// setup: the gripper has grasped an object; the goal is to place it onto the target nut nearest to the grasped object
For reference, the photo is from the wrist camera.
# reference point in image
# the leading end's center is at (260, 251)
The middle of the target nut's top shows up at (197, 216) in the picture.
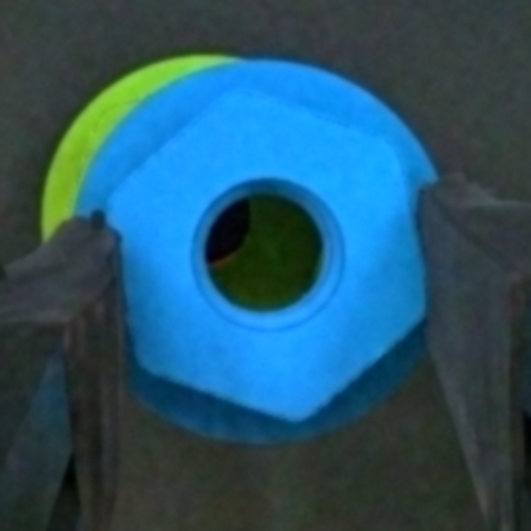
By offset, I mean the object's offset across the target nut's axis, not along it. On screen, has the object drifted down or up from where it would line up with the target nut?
Down

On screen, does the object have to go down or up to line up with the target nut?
Up

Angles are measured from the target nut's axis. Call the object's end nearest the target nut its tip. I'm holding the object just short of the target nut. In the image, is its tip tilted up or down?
Up

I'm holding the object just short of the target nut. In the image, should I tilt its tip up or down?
Down

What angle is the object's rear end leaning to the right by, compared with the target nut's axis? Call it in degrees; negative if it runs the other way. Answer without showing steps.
4.5

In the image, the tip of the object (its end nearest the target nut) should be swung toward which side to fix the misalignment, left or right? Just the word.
right

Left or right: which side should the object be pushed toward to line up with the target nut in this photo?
left

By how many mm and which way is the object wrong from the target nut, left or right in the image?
6.3 mm right

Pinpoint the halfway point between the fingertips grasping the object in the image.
(267, 232)

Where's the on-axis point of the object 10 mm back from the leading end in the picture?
(266, 254)

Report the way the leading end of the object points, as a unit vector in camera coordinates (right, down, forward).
[0.01, -0.02, 1.00]

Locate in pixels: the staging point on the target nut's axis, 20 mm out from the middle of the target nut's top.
(182, 207)

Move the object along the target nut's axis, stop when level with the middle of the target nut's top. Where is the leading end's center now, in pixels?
(263, 253)
